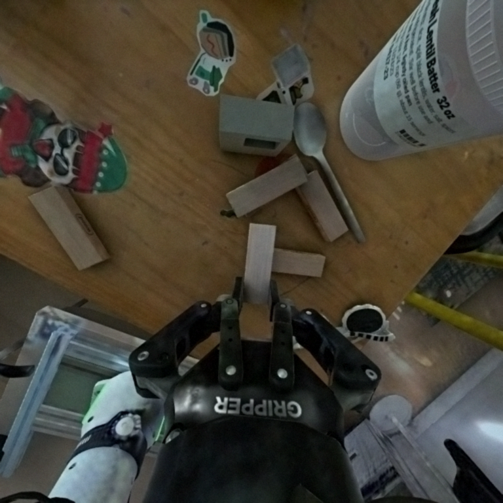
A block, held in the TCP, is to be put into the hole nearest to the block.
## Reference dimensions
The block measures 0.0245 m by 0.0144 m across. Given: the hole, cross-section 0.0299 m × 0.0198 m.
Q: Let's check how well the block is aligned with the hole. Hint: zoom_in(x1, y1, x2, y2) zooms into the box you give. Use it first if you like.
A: zoom_in(130, 110, 360, 340)
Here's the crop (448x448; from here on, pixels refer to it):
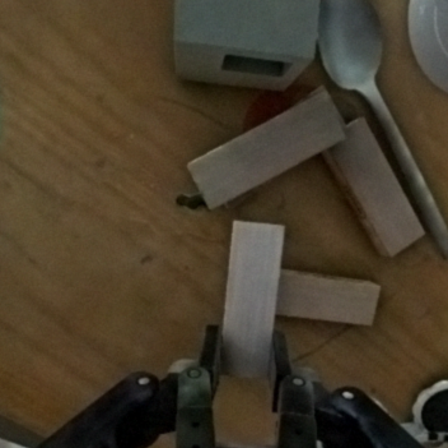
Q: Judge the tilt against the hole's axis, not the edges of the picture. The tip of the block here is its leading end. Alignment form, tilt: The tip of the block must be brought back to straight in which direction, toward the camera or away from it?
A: The tip must be brought back 4° toward the camera.
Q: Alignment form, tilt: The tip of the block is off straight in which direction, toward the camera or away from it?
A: The tip is off straight by 4° away from the camera.
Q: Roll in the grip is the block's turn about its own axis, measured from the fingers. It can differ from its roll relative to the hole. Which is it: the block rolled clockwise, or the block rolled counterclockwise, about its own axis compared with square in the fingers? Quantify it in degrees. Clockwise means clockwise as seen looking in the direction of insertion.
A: 0°
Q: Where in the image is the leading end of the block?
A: x=258, y=223
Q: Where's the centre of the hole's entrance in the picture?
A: x=255, y=66
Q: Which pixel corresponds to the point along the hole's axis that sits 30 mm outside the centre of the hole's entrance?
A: x=250, y=136
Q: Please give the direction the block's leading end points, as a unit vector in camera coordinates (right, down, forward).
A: [0.10, -0.99, -0.12]
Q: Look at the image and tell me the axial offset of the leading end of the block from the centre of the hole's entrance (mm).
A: 70 mm
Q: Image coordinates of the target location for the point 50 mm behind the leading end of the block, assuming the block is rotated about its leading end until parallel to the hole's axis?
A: x=250, y=321
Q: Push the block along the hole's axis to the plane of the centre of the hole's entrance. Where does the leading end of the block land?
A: x=271, y=67
